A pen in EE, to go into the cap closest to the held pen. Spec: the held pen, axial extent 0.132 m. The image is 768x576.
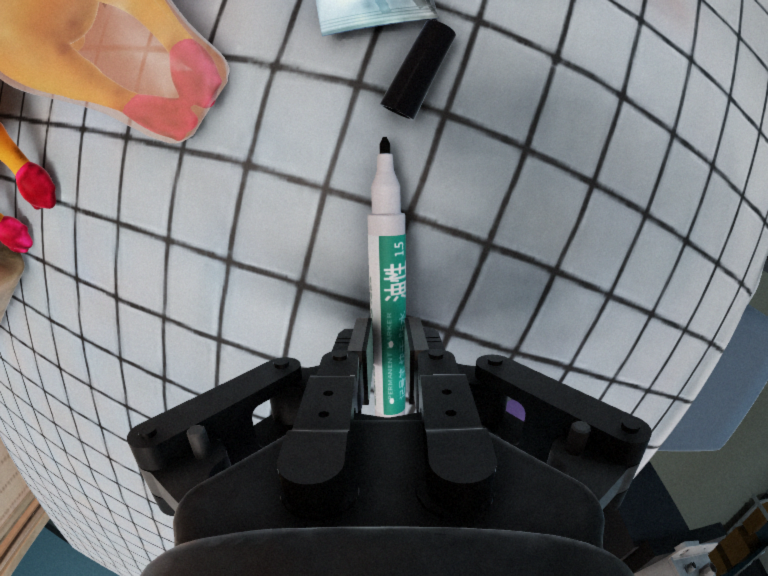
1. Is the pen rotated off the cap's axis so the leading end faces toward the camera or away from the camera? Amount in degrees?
away, 9 deg
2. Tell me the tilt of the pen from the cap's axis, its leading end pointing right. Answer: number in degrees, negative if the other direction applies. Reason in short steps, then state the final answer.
Leading end at [384, 136]
50 mm back along its center line: [387, 258]
If it were straight, that would be at [334, 244]
The difference has a component of 53.2 px right
At about 2.37 px/mm, that's 53.2 / 2.37 = 22.4 mm
Its back end leans asin(22.4 / 50) = 27° that way, so its leading end points left
So: -27
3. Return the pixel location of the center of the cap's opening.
[396, 112]
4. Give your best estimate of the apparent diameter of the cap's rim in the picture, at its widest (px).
30 px
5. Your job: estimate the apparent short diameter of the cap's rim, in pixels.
3 px
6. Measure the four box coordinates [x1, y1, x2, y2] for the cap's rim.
[383, 105, 410, 118]
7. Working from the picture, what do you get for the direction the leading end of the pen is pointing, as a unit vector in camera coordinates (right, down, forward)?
[-0.02, -0.96, -0.27]
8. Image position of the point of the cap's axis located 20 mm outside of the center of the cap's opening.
[374, 156]
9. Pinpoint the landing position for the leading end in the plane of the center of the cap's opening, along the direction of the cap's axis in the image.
[396, 112]
